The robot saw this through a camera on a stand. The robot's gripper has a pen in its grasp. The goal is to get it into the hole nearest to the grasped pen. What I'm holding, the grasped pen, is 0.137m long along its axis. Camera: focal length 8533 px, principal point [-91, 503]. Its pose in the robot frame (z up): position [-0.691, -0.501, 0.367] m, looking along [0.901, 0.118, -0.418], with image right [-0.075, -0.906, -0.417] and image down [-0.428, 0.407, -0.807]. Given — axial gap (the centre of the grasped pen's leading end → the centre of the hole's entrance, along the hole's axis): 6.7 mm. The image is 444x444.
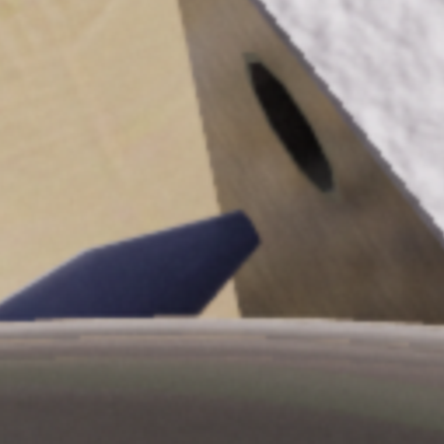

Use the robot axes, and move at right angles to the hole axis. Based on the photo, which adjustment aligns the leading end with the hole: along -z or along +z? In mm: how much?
5 mm +z

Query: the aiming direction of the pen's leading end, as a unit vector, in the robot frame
[0.30, -0.95, 0.01]

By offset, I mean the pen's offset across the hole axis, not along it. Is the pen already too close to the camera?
No

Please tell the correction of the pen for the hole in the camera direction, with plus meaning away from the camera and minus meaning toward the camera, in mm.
-2 mm

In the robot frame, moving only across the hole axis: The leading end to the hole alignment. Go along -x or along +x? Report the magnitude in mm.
0 mm

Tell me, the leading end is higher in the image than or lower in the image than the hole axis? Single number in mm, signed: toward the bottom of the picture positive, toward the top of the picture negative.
5
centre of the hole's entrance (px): [291, 127]
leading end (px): [249, 226]
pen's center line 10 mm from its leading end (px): [145, 290]
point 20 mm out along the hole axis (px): [82, 254]
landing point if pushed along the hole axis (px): [319, 184]
